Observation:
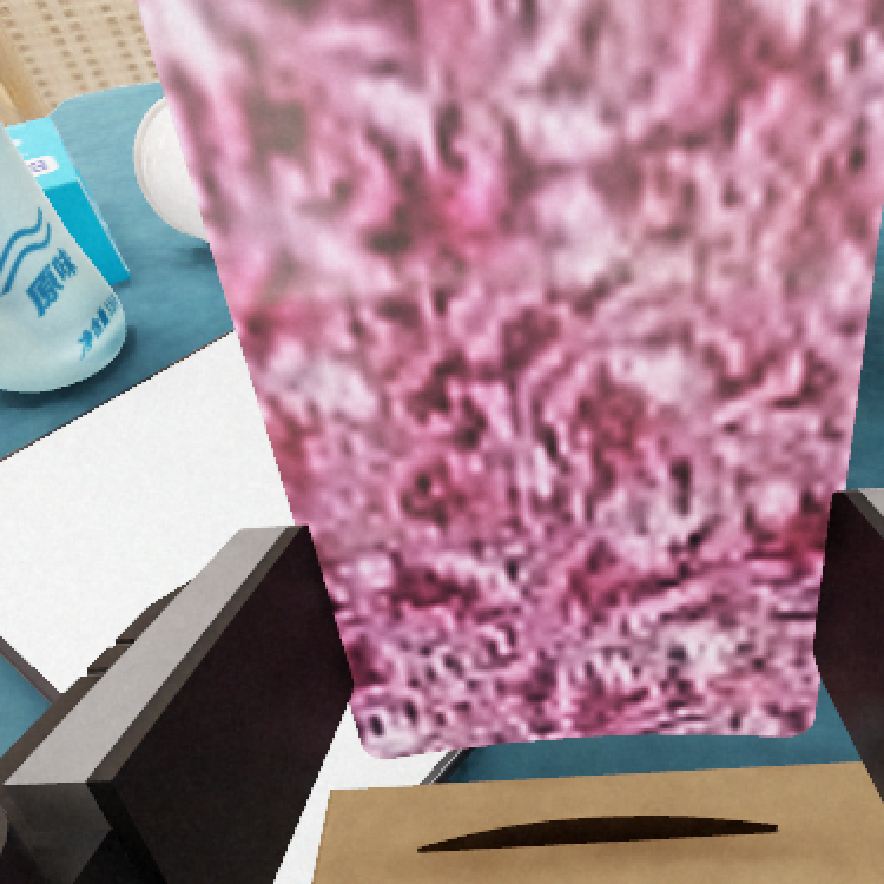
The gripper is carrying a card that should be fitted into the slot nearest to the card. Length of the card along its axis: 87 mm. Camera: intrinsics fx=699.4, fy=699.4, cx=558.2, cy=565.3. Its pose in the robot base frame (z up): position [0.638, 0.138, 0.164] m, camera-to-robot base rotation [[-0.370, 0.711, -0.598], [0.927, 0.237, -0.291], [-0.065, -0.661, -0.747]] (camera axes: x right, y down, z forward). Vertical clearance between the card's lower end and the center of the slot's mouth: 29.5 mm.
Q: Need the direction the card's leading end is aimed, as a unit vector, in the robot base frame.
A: [0.28, 0.13, -0.95]
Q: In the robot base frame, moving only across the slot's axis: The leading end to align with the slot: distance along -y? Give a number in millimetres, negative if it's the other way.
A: -0.3
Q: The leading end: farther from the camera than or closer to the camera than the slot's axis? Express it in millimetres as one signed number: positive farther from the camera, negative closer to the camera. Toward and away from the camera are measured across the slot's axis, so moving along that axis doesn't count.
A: -0.2
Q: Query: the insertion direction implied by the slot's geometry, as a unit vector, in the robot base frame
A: [0.00, 0.00, -1.00]
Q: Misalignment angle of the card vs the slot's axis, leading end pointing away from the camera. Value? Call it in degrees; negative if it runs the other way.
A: -18
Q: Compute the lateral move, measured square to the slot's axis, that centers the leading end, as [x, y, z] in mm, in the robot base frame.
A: [-0.4, 0.3, 0.0]
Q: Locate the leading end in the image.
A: [586, 743]
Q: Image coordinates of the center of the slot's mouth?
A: [595, 829]
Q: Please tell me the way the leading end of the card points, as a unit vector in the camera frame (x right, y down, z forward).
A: [0.08, 0.86, 0.50]
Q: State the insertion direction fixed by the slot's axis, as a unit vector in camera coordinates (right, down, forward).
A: [0.07, 0.66, 0.75]
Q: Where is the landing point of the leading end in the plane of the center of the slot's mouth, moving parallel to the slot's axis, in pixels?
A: [593, 831]
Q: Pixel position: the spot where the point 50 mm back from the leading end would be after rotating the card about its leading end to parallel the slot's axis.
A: [561, 419]
